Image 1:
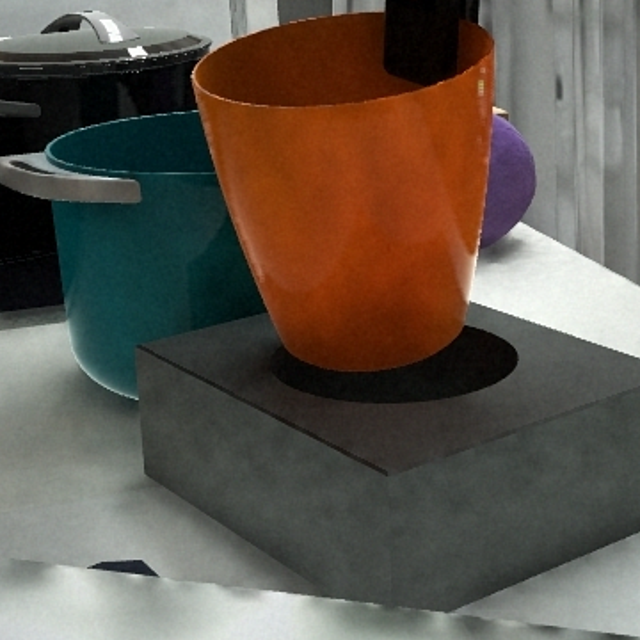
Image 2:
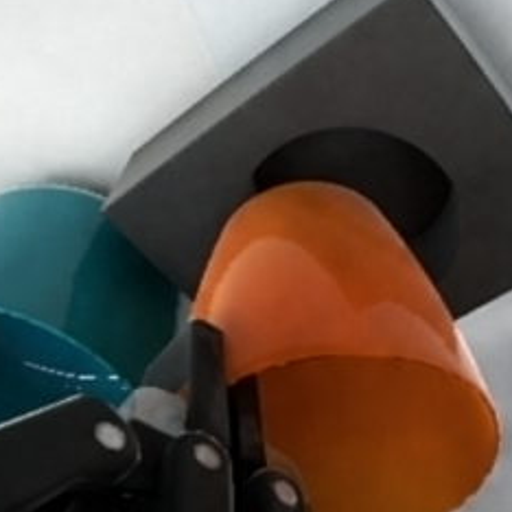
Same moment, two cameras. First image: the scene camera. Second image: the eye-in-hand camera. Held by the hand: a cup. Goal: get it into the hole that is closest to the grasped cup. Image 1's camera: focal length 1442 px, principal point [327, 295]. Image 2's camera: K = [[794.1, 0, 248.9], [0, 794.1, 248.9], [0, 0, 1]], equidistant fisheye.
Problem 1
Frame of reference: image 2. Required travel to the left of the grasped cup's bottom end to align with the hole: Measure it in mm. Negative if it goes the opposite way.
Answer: -12.5

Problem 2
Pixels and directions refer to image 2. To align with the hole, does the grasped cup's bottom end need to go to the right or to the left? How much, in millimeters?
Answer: 12.5 mm right

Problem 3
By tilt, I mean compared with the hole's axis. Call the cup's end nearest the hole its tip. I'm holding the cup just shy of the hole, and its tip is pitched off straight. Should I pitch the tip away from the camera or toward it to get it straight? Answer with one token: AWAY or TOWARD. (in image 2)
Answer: AWAY

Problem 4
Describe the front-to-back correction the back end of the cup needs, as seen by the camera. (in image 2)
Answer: Leaning toward the camera

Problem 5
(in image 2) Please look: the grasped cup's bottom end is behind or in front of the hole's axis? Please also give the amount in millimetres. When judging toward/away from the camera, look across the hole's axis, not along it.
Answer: 6.7 mm behind

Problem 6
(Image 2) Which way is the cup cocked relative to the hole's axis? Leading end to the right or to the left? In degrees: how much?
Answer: 10° left

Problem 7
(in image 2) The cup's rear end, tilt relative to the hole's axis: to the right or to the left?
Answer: right

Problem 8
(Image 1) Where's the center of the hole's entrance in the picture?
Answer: [393, 357]

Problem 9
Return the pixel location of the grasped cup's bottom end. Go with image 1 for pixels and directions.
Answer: [372, 327]

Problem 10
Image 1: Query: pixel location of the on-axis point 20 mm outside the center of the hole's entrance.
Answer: [391, 287]

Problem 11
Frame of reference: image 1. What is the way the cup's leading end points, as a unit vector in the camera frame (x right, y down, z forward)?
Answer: [0.12, 0.89, 0.45]

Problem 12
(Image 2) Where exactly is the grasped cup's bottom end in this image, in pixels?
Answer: [304, 252]

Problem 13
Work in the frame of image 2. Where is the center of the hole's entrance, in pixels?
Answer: [349, 229]

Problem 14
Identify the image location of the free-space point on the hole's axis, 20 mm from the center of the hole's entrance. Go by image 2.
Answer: [346, 269]

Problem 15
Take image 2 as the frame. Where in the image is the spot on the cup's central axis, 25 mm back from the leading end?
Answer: [312, 310]

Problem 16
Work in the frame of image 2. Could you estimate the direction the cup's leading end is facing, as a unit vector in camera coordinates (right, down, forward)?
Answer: [-0.03, -0.62, 0.78]

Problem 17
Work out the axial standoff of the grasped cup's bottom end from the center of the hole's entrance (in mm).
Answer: 4.5

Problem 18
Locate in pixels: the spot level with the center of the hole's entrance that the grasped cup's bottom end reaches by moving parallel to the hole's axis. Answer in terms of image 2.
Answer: [305, 243]

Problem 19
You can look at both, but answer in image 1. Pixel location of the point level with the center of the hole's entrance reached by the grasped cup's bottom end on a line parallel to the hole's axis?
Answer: [373, 342]
